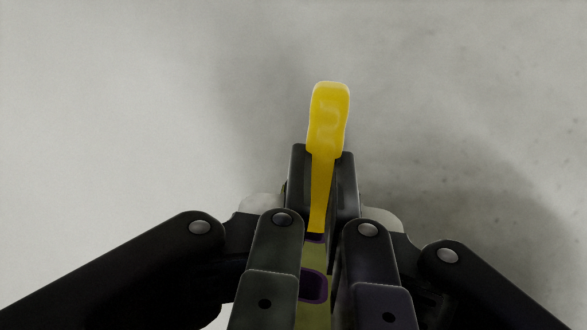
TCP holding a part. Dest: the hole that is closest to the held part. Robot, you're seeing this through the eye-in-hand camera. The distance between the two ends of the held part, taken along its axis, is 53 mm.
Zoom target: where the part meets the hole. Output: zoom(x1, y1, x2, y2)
zoom(180, 60, 450, 330)
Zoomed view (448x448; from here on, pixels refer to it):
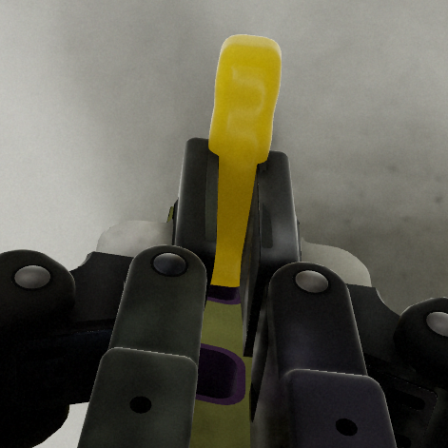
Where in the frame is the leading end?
(221, 275)
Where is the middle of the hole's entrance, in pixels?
(198, 369)
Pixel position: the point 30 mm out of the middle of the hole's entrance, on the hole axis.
(228, 250)
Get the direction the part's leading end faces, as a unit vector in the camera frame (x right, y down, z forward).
[-0.08, 0.86, 0.50]
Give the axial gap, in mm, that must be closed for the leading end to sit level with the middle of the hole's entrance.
22.1 mm
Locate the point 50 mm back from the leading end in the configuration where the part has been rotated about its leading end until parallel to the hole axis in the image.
(278, 49)
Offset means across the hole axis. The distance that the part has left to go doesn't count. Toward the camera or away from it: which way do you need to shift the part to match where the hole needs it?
Toward
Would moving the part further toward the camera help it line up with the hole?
Yes
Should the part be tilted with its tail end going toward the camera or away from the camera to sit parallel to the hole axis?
Away
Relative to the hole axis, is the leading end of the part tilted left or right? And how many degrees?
Right, 5.4 deg
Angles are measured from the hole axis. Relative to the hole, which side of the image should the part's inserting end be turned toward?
Left
